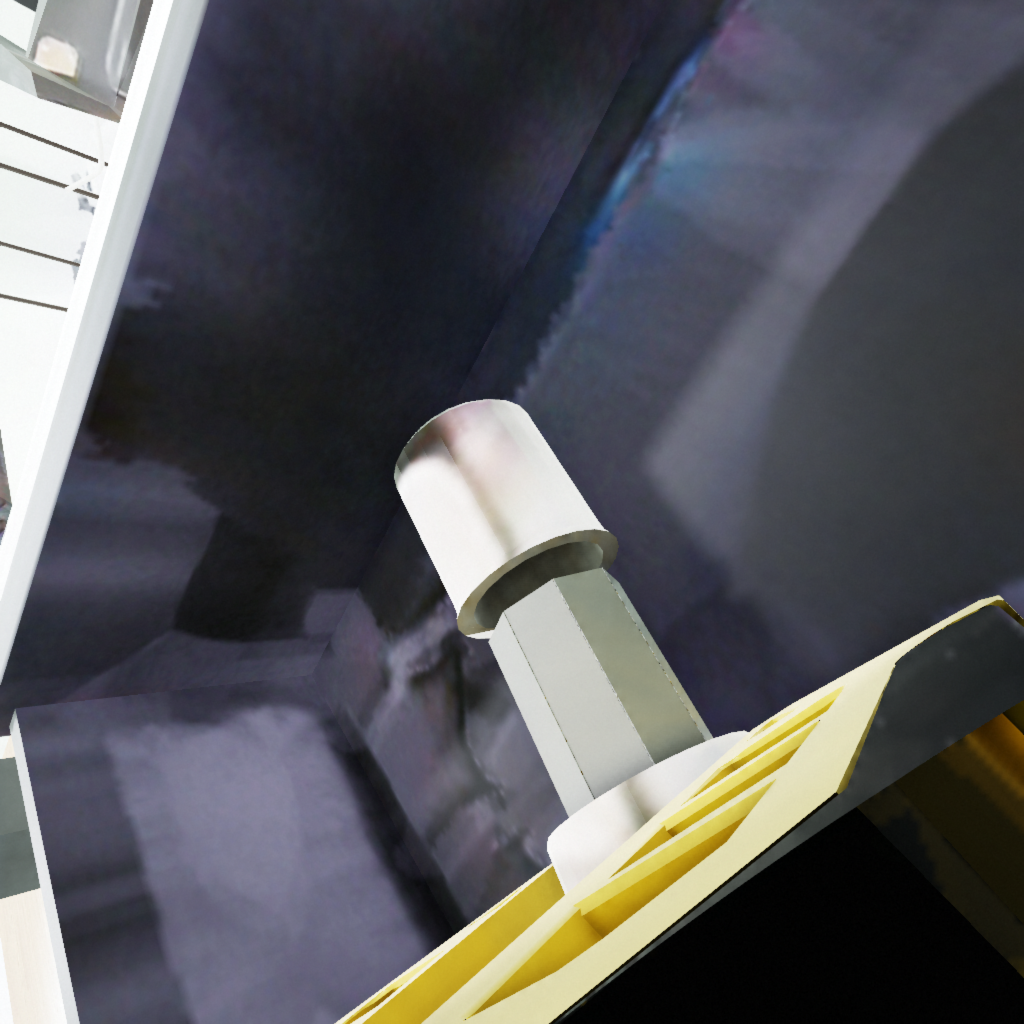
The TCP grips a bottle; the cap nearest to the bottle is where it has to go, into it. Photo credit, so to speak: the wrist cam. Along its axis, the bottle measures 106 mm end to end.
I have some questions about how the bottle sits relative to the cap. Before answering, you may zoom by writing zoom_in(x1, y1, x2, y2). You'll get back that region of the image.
zoom_in(310, 430, 800, 920)
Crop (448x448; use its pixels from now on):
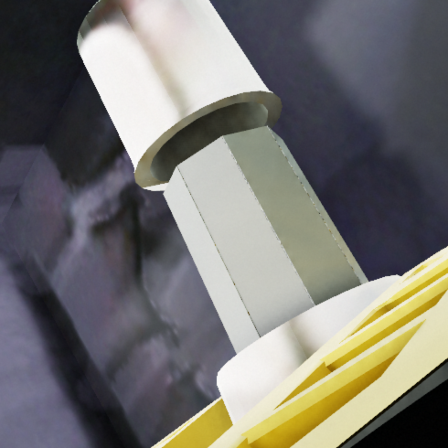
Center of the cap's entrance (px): (210, 143)
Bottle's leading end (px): (223, 165)
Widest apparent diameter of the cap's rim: 133 px
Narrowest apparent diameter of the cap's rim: 51 px
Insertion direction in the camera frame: [-0.44, -0.75, 0.48]
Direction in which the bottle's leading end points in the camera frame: [-0.41, -0.74, 0.53]
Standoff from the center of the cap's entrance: 5.5 mm
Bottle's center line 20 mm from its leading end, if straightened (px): (304, 307)
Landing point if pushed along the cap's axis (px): (204, 132)
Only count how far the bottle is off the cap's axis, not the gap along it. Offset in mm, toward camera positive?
4.5 mm
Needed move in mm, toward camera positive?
-4.5 mm
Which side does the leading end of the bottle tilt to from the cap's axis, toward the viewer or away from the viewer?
Away
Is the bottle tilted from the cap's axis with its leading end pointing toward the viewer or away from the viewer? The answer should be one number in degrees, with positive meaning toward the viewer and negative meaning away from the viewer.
-3.1
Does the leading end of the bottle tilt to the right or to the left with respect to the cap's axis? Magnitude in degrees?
Right, 1.5°
